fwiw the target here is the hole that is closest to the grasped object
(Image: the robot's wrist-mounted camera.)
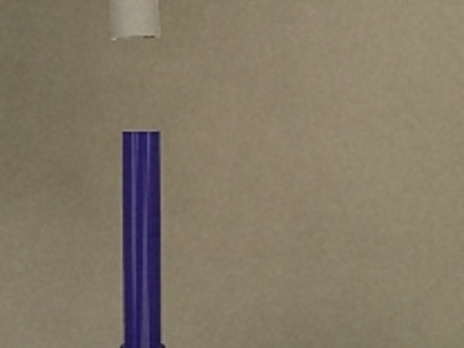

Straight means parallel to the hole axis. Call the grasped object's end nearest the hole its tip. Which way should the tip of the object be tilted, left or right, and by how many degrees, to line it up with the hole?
Left, 2 degrees
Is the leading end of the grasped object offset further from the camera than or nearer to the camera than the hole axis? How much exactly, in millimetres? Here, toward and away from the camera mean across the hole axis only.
Can't tell exactly from this view: probably between 10 mm nearer and 9 mm further. I'd look again from closer, or from another side.
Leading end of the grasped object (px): [140, 130]
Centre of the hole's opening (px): [135, 37]
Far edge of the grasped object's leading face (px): [140, 129]
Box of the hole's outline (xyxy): [114, 35, 155, 39]
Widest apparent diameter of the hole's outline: 41 px
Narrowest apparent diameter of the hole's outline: 3 px
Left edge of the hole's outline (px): [114, 38]
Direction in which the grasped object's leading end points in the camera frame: [-0.01, -1.00, -0.09]
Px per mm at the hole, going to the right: 6.0
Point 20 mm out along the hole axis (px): [141, 157]
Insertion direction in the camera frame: [-0.05, -0.99, -0.11]
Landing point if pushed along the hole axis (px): [136, 34]
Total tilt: 3 degrees
